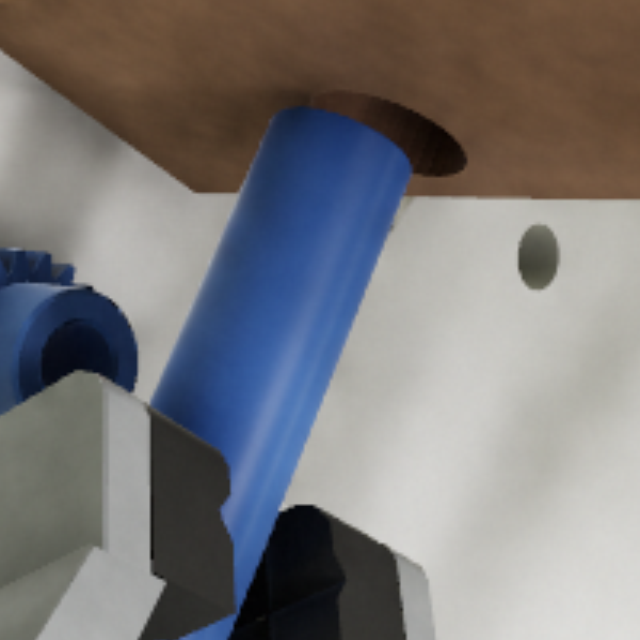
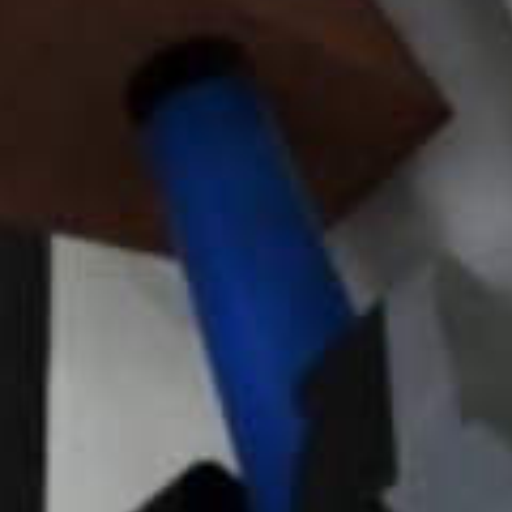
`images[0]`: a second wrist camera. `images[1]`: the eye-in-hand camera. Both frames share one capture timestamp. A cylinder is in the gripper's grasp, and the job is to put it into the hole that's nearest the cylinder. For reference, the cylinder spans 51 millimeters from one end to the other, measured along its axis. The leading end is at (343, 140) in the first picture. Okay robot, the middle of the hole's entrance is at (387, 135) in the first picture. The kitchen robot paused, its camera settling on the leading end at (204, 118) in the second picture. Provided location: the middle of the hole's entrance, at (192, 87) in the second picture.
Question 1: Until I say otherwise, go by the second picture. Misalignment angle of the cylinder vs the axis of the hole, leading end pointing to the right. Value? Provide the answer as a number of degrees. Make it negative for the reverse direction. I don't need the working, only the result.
1
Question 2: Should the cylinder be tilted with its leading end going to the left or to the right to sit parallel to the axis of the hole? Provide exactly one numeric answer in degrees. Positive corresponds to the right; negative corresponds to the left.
-1
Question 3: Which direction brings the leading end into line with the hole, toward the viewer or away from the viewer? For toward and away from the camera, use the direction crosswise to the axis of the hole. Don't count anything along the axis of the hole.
Toward
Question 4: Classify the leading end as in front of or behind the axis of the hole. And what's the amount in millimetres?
Behind, 4 mm
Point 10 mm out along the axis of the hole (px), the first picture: (349, 227)
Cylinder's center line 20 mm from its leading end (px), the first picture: (266, 328)
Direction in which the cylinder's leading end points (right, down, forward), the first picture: [0.36, -0.86, 0.37]
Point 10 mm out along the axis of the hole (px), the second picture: (218, 155)
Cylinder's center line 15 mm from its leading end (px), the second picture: (244, 228)
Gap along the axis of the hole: 2 mm
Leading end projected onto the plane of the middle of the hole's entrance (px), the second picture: (200, 106)
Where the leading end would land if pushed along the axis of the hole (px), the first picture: (350, 124)
